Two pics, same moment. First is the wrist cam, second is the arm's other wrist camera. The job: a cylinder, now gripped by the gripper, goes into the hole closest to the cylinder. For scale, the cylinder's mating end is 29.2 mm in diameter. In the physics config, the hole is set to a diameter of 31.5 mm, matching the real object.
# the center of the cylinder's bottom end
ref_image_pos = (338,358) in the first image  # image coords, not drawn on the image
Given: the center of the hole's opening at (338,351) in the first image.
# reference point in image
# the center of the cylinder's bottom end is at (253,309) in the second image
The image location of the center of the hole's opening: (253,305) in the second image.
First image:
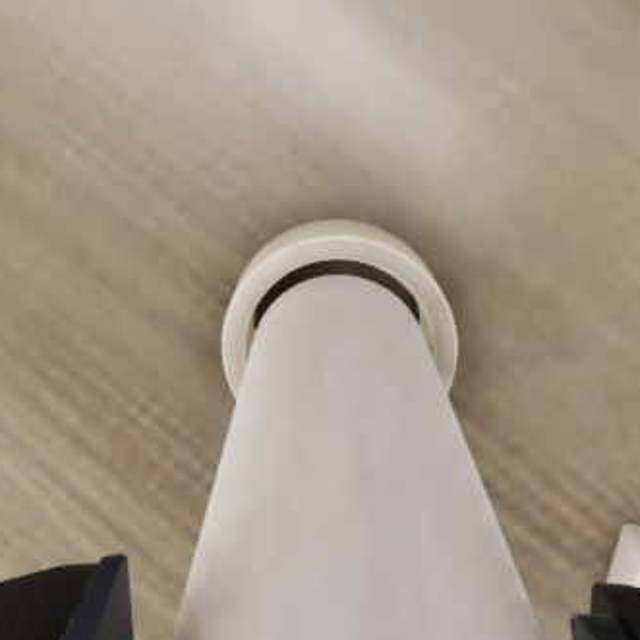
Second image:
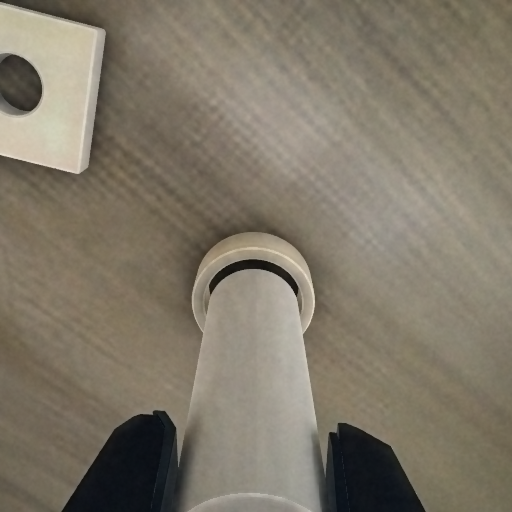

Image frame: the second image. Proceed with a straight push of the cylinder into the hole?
Yes. It's lined up and straight, so guide it straight in.
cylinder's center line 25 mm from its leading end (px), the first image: (343,432)
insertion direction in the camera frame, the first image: [0.07, -0.14, 0.99]
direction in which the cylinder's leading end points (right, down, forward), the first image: [0.08, -0.14, 0.99]
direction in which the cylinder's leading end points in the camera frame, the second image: [0.01, -0.38, 0.93]
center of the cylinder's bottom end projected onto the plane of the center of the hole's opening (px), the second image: (253,305)
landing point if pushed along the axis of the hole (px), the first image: (337,351)
